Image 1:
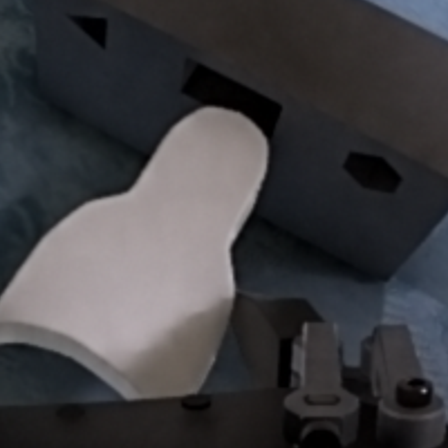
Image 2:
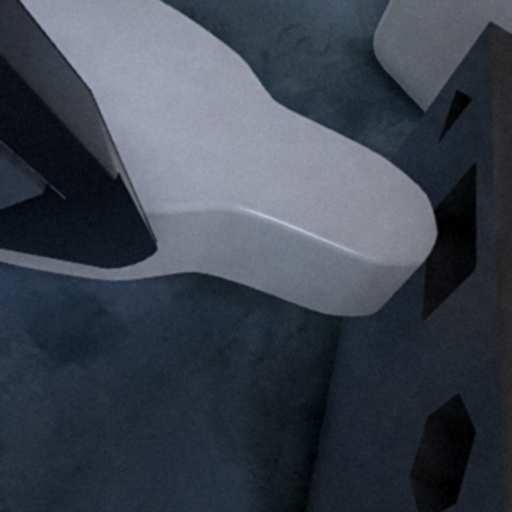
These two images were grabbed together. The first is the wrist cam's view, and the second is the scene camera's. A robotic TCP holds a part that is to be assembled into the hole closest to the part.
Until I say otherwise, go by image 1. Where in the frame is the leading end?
(237, 128)
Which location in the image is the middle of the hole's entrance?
(229, 98)
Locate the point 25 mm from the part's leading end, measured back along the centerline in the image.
(195, 195)
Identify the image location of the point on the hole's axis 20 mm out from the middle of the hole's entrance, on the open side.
(196, 151)
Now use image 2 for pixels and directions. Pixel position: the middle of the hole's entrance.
(449, 238)
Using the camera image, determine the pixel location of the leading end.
(416, 258)
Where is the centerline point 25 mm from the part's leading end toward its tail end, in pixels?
(301, 206)
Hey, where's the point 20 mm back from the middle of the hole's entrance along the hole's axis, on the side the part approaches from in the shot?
(363, 199)
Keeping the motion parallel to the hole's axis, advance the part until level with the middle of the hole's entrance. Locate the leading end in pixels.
(440, 269)
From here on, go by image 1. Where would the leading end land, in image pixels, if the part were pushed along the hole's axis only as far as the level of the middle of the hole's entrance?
(246, 113)
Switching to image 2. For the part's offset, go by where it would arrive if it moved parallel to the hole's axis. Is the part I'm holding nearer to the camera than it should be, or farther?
It's nearer than it should be.
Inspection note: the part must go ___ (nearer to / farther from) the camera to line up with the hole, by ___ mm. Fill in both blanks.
Farther from, 2.1 mm
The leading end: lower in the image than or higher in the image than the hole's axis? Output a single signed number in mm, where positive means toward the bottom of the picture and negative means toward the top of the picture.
6.6
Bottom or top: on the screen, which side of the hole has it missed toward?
bottom
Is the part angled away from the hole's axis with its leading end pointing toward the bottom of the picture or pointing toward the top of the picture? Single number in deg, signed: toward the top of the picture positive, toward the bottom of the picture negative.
-1
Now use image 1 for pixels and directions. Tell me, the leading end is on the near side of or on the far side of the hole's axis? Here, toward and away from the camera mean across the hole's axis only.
Far side
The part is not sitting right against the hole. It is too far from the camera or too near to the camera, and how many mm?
Too far from the camera, by 2.5 mm.
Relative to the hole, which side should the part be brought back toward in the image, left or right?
Left
